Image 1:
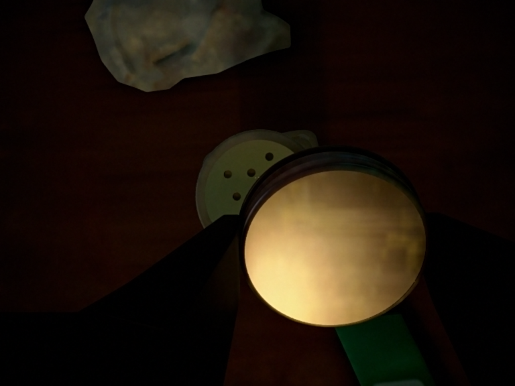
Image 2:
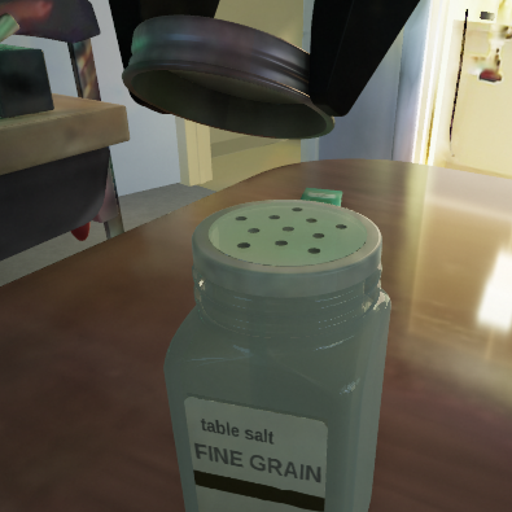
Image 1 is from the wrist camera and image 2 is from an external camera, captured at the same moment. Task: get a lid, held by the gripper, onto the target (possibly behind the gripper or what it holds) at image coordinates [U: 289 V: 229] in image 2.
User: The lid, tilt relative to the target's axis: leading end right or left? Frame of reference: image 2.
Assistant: Left
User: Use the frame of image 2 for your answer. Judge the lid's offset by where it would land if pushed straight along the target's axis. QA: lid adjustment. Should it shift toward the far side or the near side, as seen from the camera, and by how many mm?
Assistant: Near side, 20 mm
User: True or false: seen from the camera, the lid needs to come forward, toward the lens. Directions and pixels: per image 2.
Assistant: True
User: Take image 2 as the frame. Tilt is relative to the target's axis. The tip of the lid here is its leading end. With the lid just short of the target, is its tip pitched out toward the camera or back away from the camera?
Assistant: Out toward the camera
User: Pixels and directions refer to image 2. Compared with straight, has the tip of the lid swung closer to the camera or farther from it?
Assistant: closer
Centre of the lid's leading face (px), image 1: [328, 231]
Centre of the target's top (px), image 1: [258, 194]
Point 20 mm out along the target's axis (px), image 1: [247, 191]
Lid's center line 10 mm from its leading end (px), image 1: [333, 252]
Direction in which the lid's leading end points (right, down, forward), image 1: [0.03, -0.41, 0.91]
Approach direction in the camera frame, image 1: [0.15, 0.05, 0.99]
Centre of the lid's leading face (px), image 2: [234, 111]
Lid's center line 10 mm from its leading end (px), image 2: [241, 67]
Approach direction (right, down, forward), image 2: [-0.08, 0.89, 0.44]
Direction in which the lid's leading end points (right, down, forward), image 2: [-0.15, 0.99, -0.02]
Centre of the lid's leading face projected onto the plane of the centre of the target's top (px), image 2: [238, 197]
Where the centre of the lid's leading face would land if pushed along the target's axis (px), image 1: [328, 228]
